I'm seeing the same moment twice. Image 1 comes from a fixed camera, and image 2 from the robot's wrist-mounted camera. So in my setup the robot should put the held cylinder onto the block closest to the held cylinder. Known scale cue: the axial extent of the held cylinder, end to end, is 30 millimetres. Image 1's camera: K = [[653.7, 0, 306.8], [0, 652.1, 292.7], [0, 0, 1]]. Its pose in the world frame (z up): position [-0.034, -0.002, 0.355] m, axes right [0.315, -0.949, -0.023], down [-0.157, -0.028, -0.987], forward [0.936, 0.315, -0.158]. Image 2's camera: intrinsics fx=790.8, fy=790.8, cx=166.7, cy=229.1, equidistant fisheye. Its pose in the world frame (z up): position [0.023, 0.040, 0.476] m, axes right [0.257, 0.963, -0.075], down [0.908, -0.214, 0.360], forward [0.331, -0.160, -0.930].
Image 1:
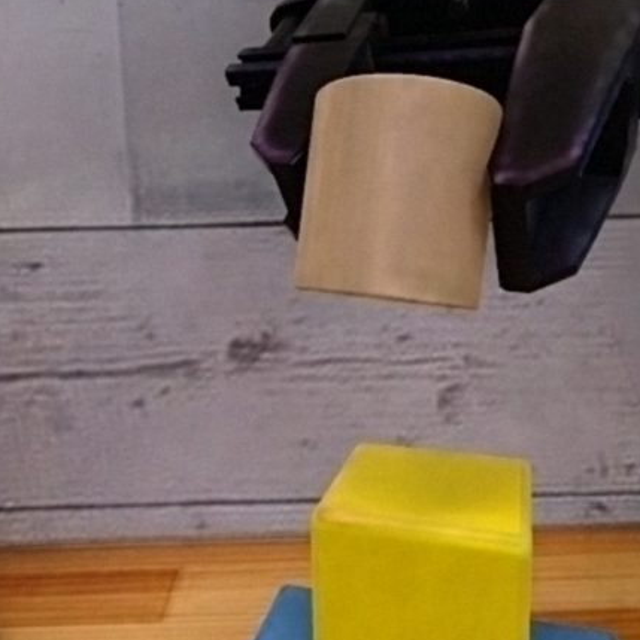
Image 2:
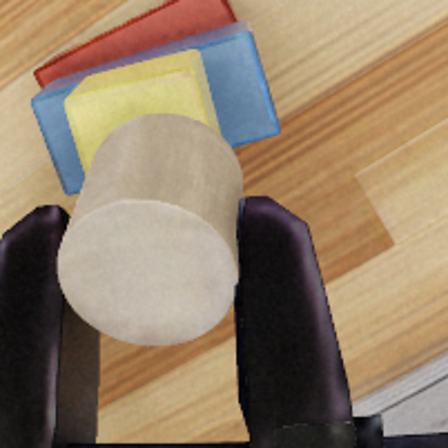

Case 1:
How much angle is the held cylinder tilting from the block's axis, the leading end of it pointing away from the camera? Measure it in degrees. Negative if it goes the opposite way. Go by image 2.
-12
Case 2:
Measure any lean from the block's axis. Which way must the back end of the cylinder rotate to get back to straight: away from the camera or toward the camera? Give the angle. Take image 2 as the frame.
Toward the camera, 12°
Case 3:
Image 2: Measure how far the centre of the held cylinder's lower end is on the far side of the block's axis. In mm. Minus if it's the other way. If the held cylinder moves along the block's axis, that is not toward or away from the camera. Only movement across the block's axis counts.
-3.1
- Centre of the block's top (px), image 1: (429, 482)
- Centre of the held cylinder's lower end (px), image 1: (384, 299)
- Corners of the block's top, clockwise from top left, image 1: (357, 438), (531, 456), (532, 544), (307, 512)
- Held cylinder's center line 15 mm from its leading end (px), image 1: (395, 202)
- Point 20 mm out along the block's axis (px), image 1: (429, 356)
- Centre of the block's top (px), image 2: (143, 145)
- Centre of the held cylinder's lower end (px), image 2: (166, 181)
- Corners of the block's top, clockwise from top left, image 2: (60, 100), (194, 66), (226, 190), (97, 219)
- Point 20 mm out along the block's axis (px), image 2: (133, 172)
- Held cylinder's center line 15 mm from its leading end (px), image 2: (157, 225)
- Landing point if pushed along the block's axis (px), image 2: (176, 141)
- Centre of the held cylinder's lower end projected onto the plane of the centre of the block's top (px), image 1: (384, 474)
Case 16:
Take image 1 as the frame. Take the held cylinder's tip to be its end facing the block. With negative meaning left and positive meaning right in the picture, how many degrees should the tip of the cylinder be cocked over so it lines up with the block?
7°
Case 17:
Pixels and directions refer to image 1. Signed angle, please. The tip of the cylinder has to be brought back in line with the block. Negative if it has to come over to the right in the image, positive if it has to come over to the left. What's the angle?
-7°
